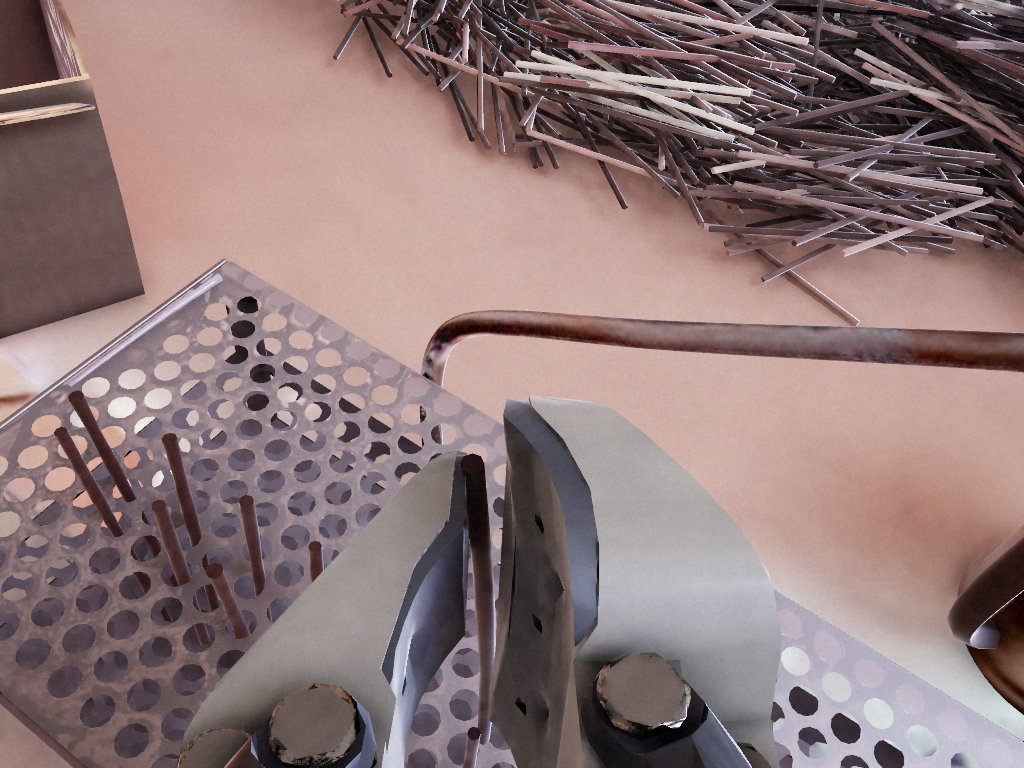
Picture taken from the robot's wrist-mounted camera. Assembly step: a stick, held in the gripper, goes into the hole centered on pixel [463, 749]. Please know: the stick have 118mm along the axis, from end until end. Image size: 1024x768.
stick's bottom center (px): (483, 738)
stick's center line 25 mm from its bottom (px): (481, 703)
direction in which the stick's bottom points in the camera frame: [-0.01, 0.61, 0.79]
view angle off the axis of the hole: 16°
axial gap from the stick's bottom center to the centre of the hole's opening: 14.9 mm
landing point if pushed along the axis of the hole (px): (478, 756)

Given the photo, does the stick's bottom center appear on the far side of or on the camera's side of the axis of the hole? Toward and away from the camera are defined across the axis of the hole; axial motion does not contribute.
camera's side

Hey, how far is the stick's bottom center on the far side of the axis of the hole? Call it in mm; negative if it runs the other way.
-0.9

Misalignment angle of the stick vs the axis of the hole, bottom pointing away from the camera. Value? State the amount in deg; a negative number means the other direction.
1

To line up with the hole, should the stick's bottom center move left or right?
left

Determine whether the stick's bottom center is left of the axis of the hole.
no

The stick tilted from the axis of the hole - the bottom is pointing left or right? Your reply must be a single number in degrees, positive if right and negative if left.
5
